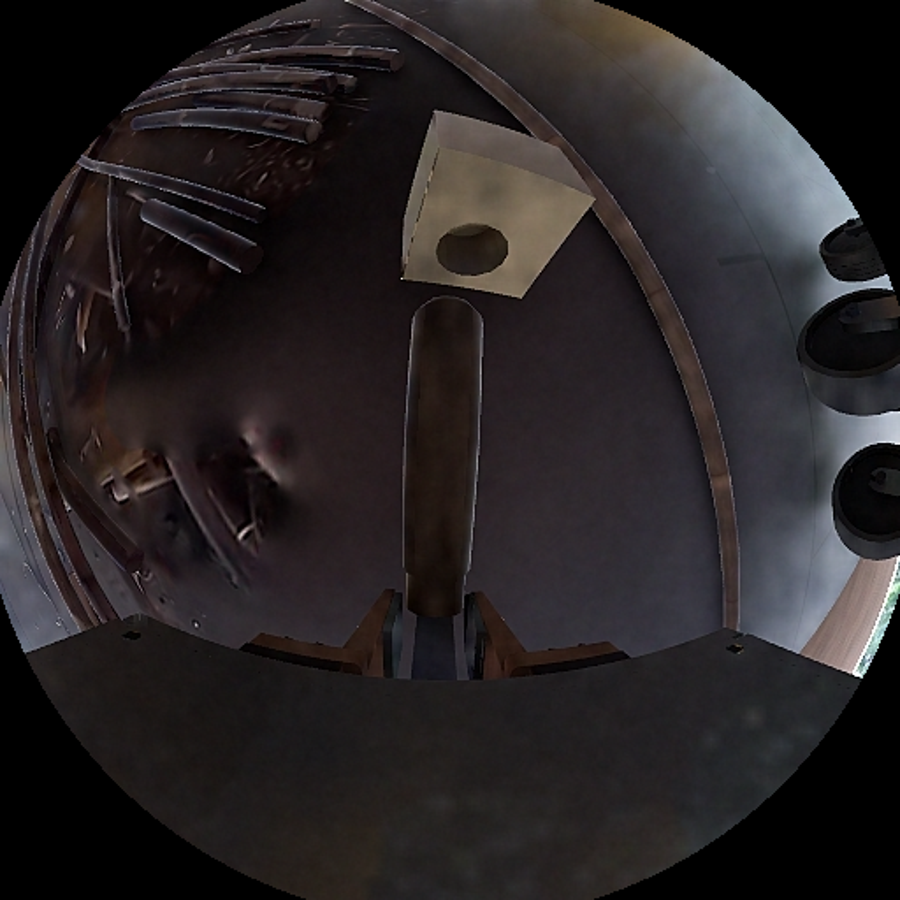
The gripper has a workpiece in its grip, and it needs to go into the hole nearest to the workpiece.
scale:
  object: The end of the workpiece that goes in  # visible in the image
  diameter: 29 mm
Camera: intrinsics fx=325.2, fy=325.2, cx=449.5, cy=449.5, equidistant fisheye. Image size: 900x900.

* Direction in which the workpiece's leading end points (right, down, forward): [0.04, -0.99, 0.12]
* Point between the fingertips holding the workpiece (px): [433, 621]
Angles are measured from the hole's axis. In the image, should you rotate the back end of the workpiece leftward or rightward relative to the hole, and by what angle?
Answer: Rightward, 7°
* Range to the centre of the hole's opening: 15.2 cm
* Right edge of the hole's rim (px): [509, 249]
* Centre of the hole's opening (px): [472, 251]
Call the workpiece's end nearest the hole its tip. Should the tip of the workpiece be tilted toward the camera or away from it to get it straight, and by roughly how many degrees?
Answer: Away from the camera, 7°
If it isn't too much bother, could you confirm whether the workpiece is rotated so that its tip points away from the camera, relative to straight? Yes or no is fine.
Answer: No
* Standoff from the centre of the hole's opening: 25 mm
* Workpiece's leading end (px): [448, 308]
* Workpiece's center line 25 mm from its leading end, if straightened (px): [452, 358]
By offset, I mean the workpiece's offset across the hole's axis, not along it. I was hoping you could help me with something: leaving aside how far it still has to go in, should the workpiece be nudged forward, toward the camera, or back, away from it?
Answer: forward
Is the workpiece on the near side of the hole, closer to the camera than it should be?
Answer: No
